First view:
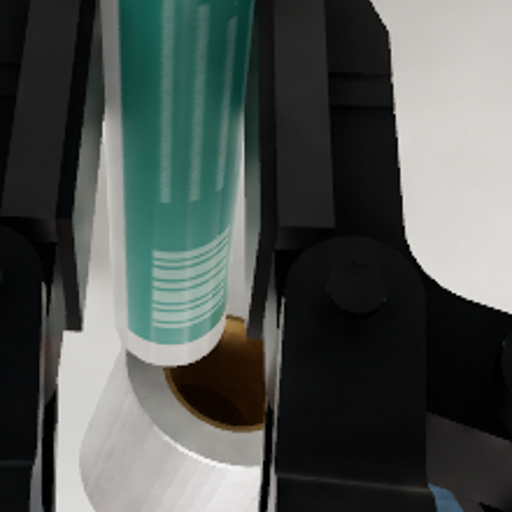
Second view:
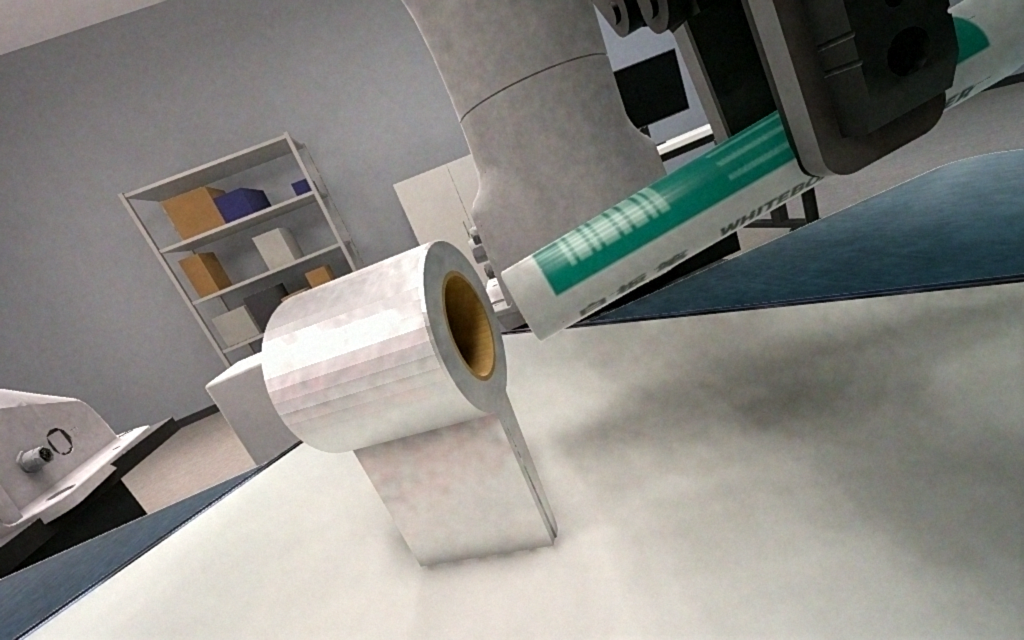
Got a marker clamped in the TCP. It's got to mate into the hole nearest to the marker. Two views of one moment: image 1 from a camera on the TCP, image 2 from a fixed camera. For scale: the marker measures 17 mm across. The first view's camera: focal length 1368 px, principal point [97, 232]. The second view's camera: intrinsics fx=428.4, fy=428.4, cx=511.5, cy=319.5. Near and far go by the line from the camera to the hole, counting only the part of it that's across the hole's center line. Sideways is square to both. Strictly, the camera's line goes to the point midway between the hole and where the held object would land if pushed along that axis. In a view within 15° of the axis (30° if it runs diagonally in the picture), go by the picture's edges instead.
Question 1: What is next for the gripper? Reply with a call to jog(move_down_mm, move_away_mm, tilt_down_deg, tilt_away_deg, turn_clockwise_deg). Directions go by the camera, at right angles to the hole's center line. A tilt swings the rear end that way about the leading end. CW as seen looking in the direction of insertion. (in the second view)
jog(0.2, -12.1, 12, -11, 0)
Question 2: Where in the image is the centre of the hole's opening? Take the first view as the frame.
[230, 371]
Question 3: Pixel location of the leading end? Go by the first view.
[169, 316]
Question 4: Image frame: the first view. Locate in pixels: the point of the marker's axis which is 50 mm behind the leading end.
[174, 126]
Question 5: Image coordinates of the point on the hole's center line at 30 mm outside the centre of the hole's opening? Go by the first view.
[293, 256]
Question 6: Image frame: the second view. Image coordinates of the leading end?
[520, 307]
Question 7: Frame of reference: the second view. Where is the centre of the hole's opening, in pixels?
[471, 325]
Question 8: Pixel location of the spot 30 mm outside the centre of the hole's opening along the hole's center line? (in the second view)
[627, 274]
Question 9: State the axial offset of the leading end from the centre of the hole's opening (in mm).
7.1 mm
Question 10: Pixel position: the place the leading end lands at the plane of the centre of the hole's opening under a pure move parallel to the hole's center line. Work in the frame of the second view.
[490, 317]
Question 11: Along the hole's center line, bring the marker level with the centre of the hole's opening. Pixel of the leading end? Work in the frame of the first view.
[157, 342]
